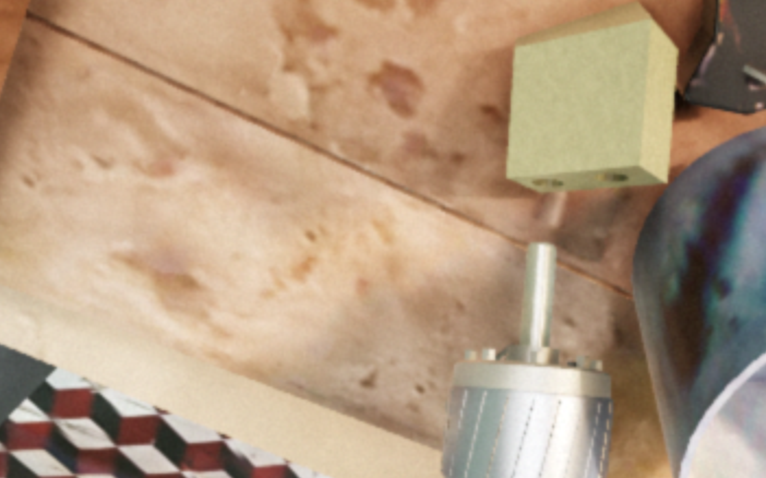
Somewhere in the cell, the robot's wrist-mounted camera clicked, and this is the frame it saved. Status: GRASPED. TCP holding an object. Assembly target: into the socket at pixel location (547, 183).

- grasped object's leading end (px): (542, 245)
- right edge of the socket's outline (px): (564, 183)
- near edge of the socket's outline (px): (547, 179)
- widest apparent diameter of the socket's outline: 33 px
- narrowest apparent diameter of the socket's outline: 8 px
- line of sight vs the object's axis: 77 degrees
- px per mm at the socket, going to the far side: 0.9
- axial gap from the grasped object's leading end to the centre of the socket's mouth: 18.3 mm
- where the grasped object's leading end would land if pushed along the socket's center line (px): (547, 176)
